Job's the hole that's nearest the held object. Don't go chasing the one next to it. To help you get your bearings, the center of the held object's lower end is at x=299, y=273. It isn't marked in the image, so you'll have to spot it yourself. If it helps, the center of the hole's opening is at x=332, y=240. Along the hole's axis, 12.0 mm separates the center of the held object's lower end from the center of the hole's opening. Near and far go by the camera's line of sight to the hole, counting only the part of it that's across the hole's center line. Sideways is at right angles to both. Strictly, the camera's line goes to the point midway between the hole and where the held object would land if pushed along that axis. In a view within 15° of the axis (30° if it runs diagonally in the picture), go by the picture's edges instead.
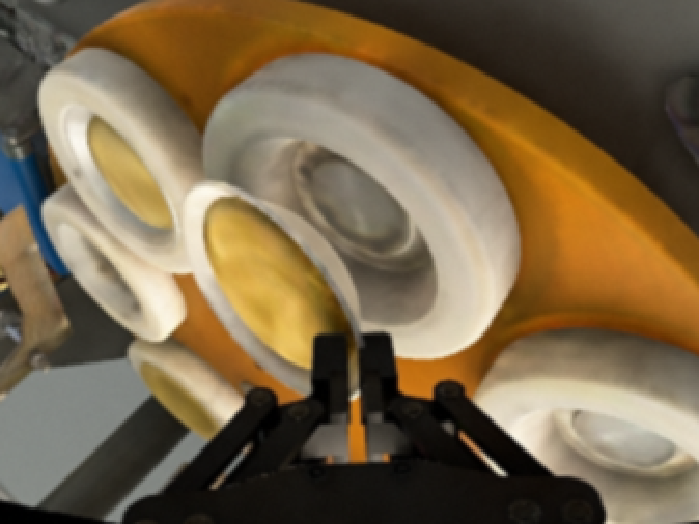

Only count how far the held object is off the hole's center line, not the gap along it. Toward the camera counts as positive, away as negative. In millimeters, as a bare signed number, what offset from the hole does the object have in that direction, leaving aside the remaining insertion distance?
-6.6
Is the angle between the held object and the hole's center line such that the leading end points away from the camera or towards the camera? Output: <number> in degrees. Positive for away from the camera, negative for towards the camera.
1
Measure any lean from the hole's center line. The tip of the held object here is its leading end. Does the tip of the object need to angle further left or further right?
Further left
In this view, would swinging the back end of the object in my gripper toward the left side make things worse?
Yes
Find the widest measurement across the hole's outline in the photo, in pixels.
238 px
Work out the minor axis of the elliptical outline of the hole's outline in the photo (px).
127 px
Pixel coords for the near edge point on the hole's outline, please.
x=383, y=186
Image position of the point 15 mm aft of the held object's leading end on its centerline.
x=262, y=300
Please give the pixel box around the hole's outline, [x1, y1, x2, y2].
[241, 138, 436, 326]
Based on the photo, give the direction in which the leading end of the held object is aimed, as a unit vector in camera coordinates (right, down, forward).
[0.66, -0.39, 0.64]
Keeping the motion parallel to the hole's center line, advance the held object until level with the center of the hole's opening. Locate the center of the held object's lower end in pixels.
x=323, y=247
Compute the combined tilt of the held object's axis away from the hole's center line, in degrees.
8 degrees
